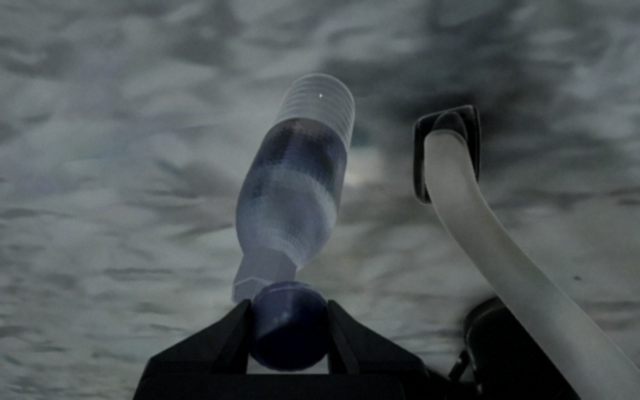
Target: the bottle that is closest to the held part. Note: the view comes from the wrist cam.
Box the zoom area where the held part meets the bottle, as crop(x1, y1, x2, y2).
crop(170, 160, 410, 400)
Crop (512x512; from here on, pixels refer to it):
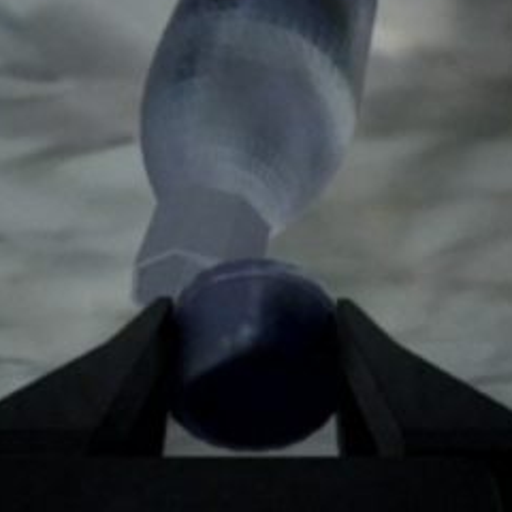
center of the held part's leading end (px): (255,309)
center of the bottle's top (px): (191,296)
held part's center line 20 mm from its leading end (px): (252,388)
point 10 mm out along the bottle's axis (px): (180,330)
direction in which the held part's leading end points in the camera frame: [-0.03, -0.58, 0.81]

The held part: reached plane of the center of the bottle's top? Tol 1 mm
no
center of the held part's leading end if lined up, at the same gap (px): (181,330)
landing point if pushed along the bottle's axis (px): (263,275)

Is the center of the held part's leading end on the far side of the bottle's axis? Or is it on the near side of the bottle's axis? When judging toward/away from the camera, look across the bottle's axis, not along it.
near side

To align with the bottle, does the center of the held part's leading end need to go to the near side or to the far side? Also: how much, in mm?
far side, 12.7 mm

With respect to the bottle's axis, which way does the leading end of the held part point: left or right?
left

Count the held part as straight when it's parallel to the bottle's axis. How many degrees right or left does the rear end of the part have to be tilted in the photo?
9° left.

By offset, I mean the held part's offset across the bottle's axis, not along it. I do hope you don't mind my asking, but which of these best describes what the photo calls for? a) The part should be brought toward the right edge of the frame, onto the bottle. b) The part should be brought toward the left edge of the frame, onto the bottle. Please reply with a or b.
b

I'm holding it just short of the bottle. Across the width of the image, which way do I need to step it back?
To the left.
